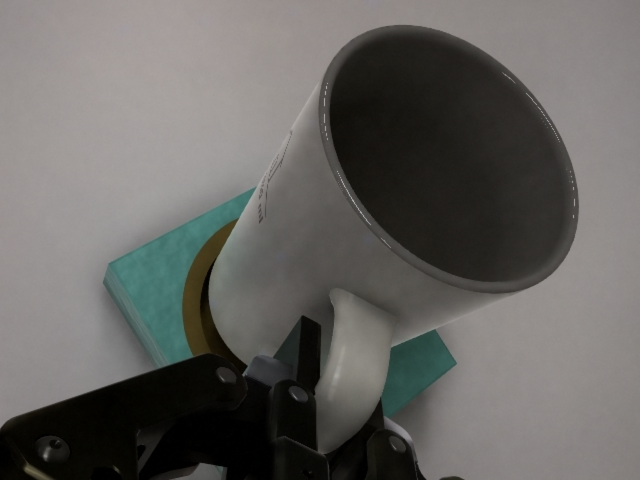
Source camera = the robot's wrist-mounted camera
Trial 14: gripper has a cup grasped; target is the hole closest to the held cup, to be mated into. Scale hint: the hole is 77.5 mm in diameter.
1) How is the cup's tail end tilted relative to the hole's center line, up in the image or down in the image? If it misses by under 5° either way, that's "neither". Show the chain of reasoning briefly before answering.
Leading end at [287, 300]
50 mm back along its center line: [337, 255]
If it were straight, that would be at [330, 272]
The difference has a component of 17.8 px up in the image
At about 2.64 px/mm, that's 17.8 / 2.64 = 6.7 mm
Its tail end leans asin(6.7 / 50) = 8° that way, so its leading end points down in the image
Answer: up
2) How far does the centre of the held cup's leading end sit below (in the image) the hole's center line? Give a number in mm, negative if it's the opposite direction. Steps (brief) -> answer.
Leading end at [287, 300], hole at [287, 309]
Gap along the axis ≈ 8.0 mm
Pushed straight in, it lands at [281, 304]
Its miss has a component of 4.8 px up in the image
Scale that way ≈ 2.24 px/mm
Offset = 4.8 / 2.24 = 2.1 mm
Answer: -2.1
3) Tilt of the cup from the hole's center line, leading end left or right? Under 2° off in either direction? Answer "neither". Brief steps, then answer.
Leading end at [287, 300]
50 mm back along its center line: [337, 255]
If it were straight, that would be at [330, 272]
The difference has a component of 8.3 px right
At about 2.56 px/mm, that's 8.3 / 2.56 = 3.2 mm
Its tail end leans asin(3.2 / 50) = 4° that way, so its leading end points left
Answer: left
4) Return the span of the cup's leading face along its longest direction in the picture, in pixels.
164
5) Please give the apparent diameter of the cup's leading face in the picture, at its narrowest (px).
143
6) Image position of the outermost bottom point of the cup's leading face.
[290, 381]
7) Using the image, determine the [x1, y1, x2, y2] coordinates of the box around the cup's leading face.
[207, 226, 359, 381]
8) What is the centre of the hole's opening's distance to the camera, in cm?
29.9 cm
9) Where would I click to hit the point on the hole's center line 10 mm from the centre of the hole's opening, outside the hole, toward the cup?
[295, 304]
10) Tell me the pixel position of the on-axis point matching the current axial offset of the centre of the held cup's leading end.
[293, 305]
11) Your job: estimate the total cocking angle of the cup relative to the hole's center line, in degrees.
9
